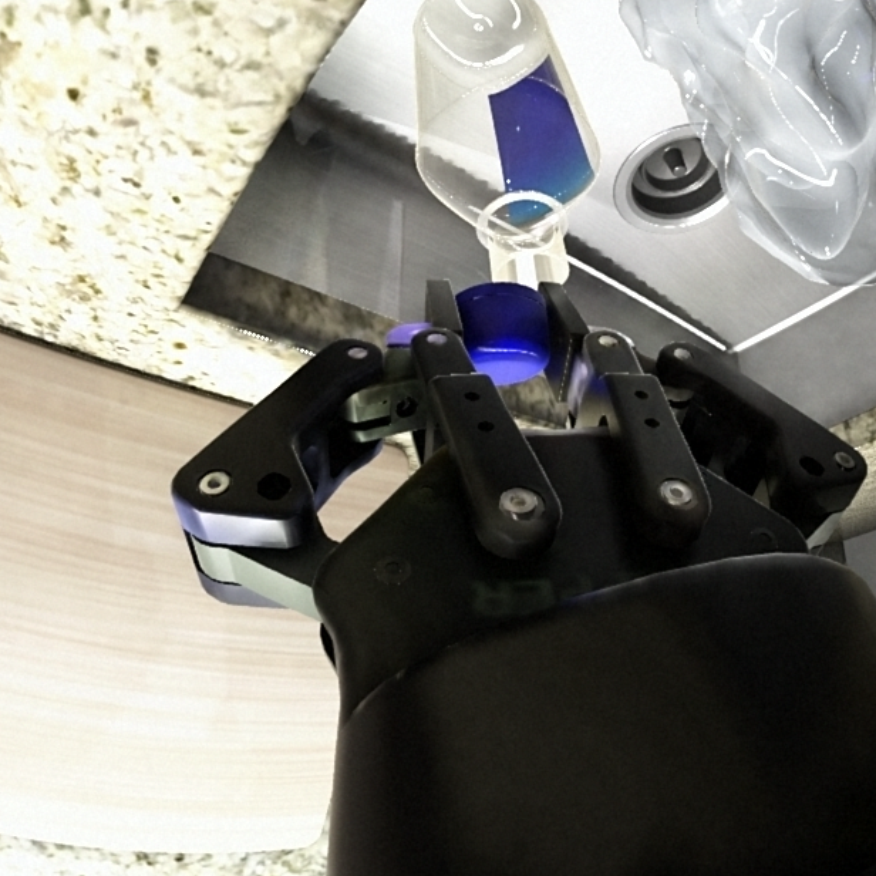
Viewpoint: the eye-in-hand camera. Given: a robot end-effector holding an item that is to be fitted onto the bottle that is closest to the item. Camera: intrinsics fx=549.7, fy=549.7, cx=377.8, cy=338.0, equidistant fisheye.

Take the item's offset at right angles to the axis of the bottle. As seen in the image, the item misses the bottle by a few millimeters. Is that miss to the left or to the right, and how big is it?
To the left, 12.2 mm
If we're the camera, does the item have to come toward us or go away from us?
away from us
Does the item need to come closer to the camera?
No.
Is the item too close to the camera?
Yes.
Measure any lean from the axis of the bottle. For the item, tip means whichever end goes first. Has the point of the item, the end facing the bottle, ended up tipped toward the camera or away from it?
Toward the camera
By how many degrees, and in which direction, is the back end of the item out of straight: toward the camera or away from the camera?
4°, away from the camera
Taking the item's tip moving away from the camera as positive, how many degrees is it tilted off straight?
-4°
